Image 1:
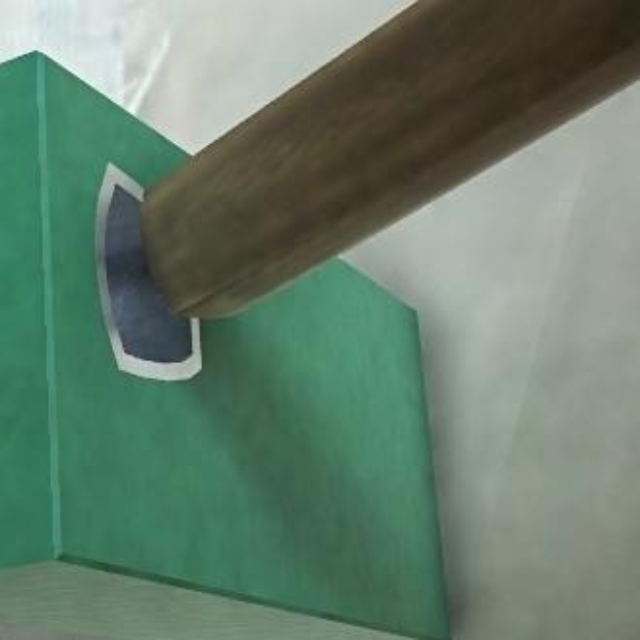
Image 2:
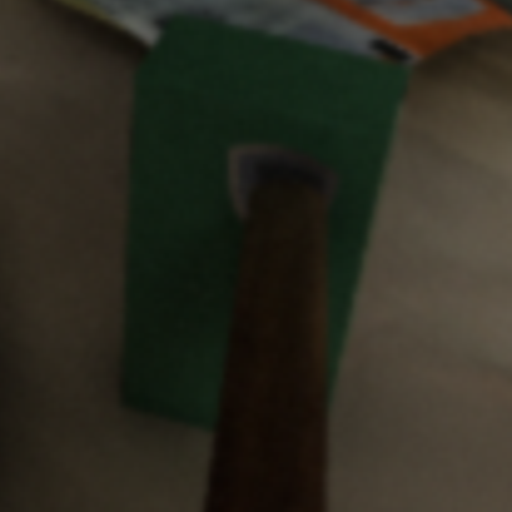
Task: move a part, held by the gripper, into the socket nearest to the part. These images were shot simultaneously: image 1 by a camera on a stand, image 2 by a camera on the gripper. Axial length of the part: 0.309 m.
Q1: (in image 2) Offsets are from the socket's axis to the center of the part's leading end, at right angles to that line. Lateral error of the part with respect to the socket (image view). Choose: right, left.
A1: Right

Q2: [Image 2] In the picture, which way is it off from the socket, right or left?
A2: right

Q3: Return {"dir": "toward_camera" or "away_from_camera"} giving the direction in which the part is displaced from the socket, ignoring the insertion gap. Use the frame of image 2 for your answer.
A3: {"dir": "away_from_camera"}

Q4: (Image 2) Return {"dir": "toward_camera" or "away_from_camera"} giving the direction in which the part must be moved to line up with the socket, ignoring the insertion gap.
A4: {"dir": "toward_camera"}

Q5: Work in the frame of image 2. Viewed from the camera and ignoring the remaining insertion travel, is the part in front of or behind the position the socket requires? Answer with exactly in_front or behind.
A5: behind

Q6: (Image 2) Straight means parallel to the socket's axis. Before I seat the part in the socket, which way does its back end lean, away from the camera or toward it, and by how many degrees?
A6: Toward the camera, by 12.8 degrees.

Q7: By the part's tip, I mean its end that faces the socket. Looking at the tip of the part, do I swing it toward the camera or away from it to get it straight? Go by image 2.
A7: Toward

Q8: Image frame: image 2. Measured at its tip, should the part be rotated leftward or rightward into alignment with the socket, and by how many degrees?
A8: Rightward, 8.1°

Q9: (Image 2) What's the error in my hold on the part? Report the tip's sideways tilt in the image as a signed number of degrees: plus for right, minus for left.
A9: -8.1°
